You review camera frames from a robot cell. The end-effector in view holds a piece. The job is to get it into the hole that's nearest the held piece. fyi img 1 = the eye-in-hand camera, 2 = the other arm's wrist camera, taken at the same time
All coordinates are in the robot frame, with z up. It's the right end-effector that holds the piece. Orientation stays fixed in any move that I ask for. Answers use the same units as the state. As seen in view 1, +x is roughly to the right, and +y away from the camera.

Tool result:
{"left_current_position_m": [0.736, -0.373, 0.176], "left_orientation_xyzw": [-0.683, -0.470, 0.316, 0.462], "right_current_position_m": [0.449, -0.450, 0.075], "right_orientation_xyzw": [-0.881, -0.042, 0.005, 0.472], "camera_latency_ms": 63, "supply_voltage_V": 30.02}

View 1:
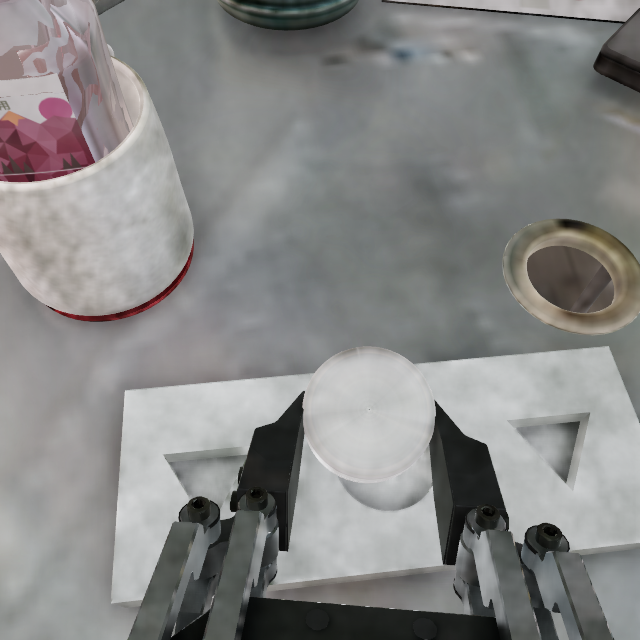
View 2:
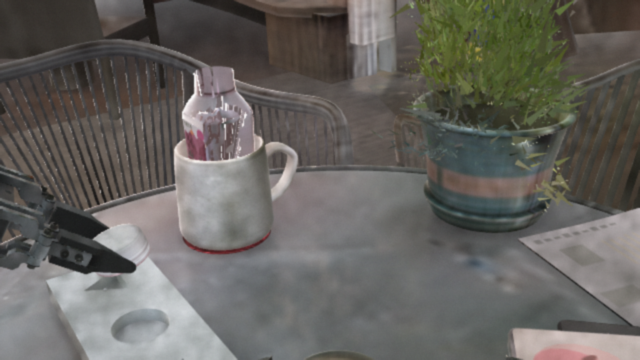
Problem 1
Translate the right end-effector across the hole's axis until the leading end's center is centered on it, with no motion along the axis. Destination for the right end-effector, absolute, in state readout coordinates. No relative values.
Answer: [0.461, -0.446, 0.075]
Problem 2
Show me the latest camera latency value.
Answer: 63 ms
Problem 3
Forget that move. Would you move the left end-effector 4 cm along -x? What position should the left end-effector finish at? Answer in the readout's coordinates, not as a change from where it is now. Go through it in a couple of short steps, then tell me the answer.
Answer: Now at [0.736, -0.373, 0.176]
Move by [-0.040, 0.000, 0.000]
x: 0.736 - 0.040 = 0.696
y: -0.373 + 0.000 = -0.373
z: 0.176 + 0.000 = 0.176
Answer: [0.696, -0.373, 0.176]
